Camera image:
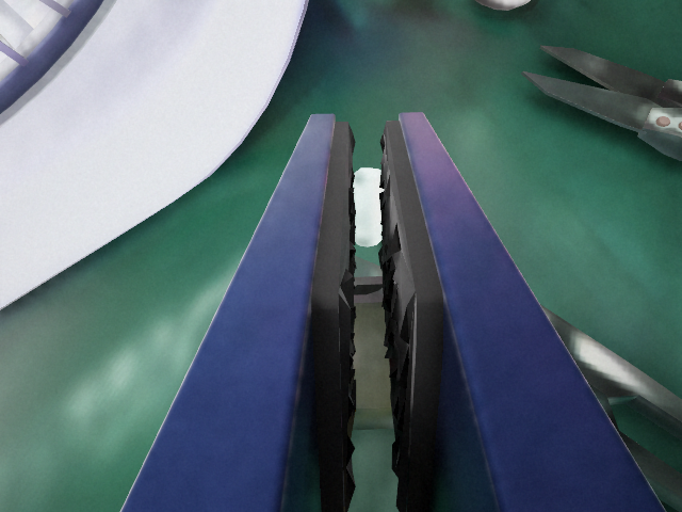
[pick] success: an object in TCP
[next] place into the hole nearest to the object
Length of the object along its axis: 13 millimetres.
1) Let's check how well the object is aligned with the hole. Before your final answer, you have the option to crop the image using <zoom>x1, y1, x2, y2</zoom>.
<zoom>270, 160, 470, 360</zoom>
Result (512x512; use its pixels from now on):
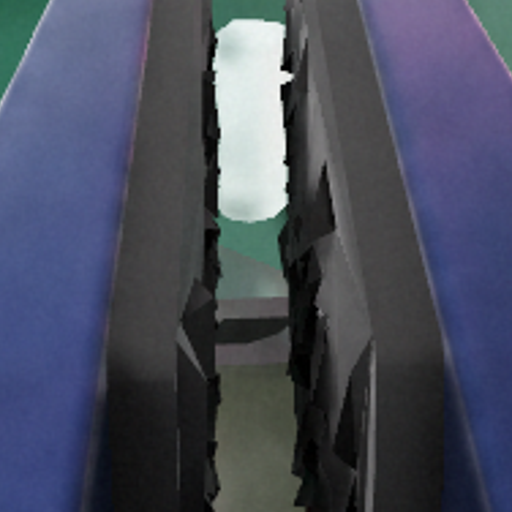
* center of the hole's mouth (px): [252, 330]
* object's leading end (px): [254, 216]
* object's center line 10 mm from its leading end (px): [254, 70]
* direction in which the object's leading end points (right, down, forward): [0.02, 0.88, 0.47]
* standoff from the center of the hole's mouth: 7.5 mm
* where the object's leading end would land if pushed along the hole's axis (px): [255, 317]
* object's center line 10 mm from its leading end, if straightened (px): [254, 69]
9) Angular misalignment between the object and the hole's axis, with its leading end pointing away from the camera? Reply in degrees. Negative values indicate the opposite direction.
+1
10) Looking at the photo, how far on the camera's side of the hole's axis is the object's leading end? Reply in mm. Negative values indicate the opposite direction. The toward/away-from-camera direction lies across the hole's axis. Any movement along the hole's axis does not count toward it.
-1.8
